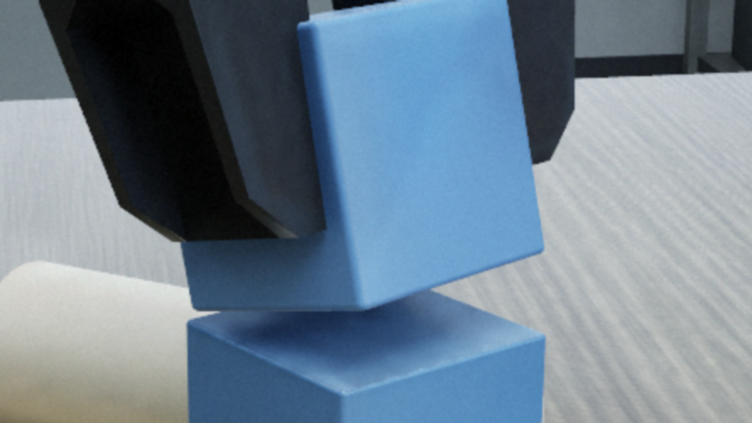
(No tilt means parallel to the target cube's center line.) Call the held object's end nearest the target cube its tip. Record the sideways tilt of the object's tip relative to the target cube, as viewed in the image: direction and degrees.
Right, 9.4°
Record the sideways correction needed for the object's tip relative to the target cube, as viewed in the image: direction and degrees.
Left, 9.4°
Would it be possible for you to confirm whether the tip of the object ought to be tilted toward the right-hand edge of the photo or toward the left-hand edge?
It ought to be tilted toward the left-hand edge.
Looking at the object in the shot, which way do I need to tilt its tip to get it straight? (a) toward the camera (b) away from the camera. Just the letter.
b
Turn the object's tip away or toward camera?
away
